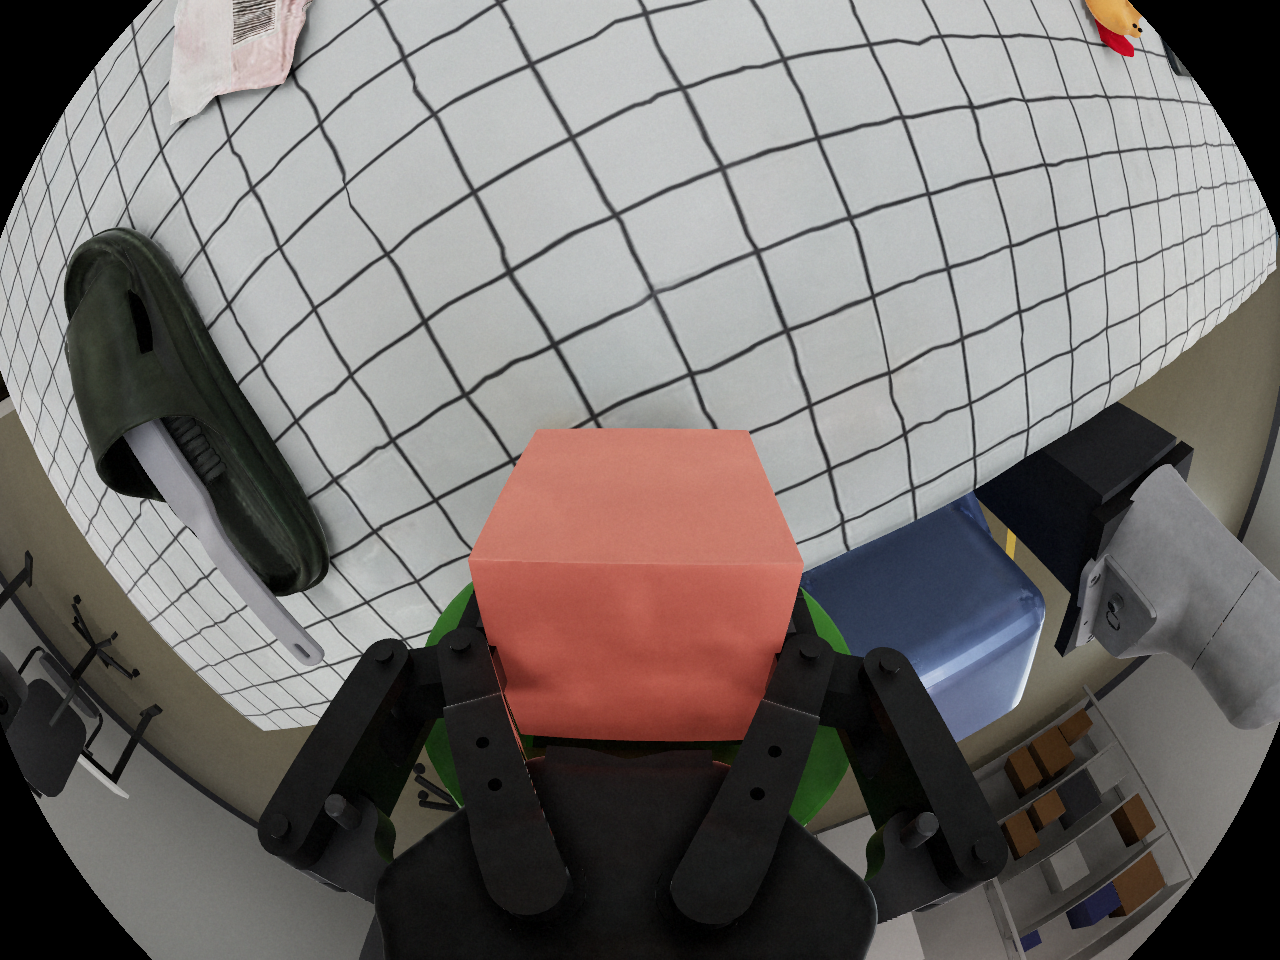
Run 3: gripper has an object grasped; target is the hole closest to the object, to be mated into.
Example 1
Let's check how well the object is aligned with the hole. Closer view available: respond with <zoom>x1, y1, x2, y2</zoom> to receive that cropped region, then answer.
<zoom>470, 460, 870, 860</zoom>
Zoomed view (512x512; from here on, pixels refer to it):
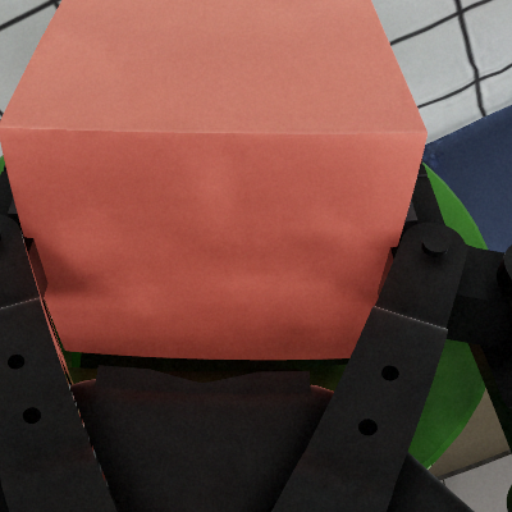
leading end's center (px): (215, 250)
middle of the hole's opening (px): (220, 252)
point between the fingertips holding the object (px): (216, 143)
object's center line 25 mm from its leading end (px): (214, 183)
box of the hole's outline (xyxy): [70, 160, 380, 367]
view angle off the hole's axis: 40°
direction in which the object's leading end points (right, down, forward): [0.01, 0.88, 0.48]
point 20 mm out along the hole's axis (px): (224, 202)
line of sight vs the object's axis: 40°
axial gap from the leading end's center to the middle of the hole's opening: 2 mm
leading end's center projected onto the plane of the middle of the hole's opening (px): (215, 254)

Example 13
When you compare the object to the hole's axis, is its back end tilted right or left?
left

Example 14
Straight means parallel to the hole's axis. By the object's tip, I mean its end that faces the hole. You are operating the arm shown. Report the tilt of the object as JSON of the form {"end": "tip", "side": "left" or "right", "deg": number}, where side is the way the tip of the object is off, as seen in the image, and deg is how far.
{"end": "tip", "side": "right", "deg": 3}

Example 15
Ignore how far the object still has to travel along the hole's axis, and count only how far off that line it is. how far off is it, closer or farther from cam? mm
closer, 1 mm

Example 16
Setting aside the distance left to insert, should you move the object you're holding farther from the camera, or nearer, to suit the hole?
Farther

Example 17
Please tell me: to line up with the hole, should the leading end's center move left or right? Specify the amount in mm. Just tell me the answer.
1 mm right

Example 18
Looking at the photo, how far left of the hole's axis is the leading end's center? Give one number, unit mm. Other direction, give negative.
1

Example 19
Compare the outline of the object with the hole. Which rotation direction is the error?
Clockwise

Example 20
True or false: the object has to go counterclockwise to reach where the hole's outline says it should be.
True.

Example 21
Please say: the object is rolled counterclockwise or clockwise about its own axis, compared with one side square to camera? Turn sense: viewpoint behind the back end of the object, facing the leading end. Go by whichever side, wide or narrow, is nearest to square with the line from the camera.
clockwise
